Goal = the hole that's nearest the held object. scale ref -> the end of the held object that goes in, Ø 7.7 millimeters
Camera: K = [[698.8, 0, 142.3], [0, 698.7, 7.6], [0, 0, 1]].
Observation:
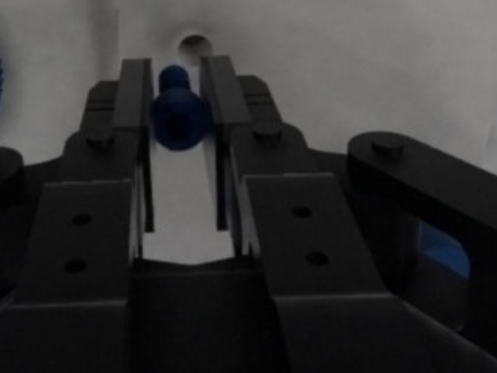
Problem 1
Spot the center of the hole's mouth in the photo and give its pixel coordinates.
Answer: (195, 51)

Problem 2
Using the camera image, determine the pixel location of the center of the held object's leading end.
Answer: (173, 78)

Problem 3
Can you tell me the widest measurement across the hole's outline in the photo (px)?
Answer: 34 px

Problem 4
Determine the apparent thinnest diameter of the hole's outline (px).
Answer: 31 px

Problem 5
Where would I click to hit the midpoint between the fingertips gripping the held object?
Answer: (178, 109)

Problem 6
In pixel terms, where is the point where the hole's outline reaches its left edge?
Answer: (178, 53)

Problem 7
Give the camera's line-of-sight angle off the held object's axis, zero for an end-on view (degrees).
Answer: 23 degrees

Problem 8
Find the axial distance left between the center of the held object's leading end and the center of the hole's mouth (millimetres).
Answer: 10.0 mm

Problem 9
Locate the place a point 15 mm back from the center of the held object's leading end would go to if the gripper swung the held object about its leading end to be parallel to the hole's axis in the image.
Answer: (177, 109)

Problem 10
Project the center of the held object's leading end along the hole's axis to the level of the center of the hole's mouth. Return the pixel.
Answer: (171, 61)

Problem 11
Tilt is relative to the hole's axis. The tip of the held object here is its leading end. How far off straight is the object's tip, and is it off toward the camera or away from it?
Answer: 5°, away from the camera

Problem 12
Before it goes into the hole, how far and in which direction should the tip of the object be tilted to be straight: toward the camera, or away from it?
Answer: 5° toward the camera

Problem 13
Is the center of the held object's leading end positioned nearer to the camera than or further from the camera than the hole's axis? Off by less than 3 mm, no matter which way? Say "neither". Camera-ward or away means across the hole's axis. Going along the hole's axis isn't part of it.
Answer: neither

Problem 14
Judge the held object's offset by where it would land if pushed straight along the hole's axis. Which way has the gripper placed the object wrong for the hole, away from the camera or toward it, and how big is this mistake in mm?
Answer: Away from the camera, 1.9 mm.
